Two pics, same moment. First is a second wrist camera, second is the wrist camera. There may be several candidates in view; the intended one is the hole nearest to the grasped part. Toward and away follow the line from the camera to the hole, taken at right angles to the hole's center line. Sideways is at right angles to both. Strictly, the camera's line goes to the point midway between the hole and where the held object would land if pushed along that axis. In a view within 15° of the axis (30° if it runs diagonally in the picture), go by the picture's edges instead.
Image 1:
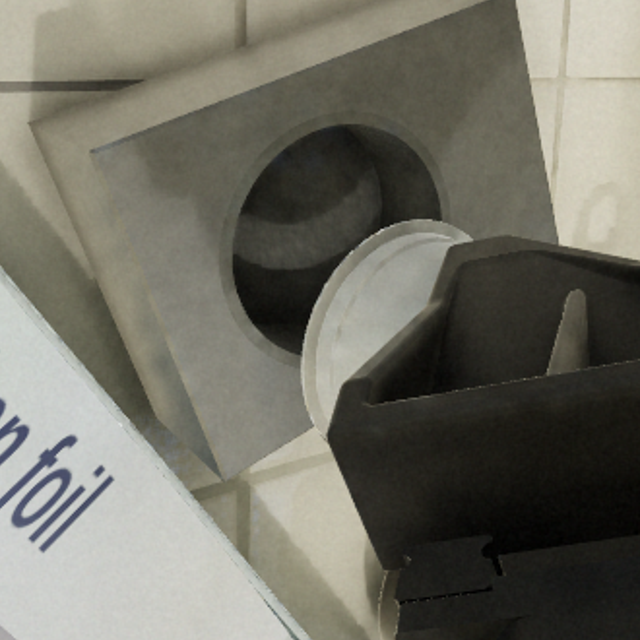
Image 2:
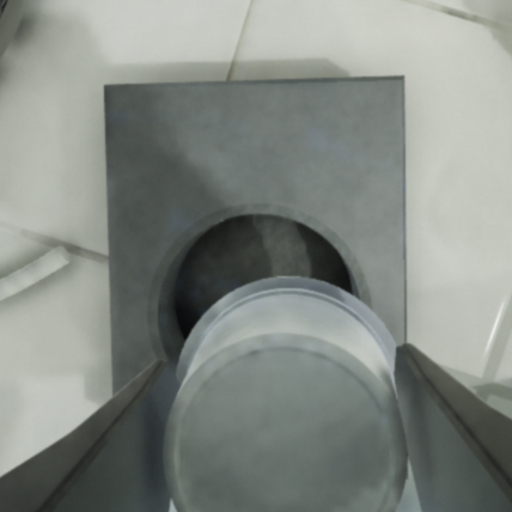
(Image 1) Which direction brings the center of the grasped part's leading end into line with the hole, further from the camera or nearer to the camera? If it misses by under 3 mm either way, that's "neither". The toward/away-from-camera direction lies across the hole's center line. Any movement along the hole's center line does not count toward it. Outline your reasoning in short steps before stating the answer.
Leading end at (408, 343), hole at (345, 243)
Gap along the axis ≈ 36.9 mm
Pushed straight in, it lands at (317, 295)
Its miss has a component of 1.8 px nearer to the camera
Scale that way ≈ 3.57 px/mm
Offset = 1.8 / 3.57 = 0.5 mm
Final answer: neither

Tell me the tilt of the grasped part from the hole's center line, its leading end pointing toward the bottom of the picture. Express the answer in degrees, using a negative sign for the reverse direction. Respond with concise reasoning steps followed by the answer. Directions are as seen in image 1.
Leading end at (408, 343)
10 mm back along its center line: (440, 356)
If it were straight, that would be at (438, 358)
The difference has a component of 3.7 px toward the top of the picture
At about 5.11 px/mm, that's 3.7 / 5.11 = 0.7 mm
Its rear end leans asin(0.7 / 10) = 4° that way, so its leading end points toward the bottom of the picture
Final answer: +4

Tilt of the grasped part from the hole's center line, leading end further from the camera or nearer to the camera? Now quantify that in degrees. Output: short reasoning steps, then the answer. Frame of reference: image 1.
Leading end at (408, 343)
10 mm back along its center line: (440, 356)
If it were straight, that would be at (438, 358)
The difference has a component of 1.4 px further from the camera
At about 3.74 px/mm, that's 1.4 / 3.74 = 0.4 mm
Its rear end leans asin(0.4 / 10) = 2° that way, so its leading end points nearer to the camera
Final answer: Nearer, 2°
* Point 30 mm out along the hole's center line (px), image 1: (419, 276)
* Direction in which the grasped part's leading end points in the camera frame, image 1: [-0.70, -0.18, 0.69]
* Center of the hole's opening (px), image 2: (258, 316)
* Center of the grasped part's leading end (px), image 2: (289, 392)
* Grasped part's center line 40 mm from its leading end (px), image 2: (283, 445)
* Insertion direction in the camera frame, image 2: [0.07, -0.05, 1.00]
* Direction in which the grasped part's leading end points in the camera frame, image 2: [0.09, 0.03, 1.00]
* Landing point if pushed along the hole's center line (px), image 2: (290, 353)

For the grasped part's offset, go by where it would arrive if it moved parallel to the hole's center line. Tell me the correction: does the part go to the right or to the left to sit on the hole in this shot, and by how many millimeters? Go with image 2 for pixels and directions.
To the left, 8.8 millimeters
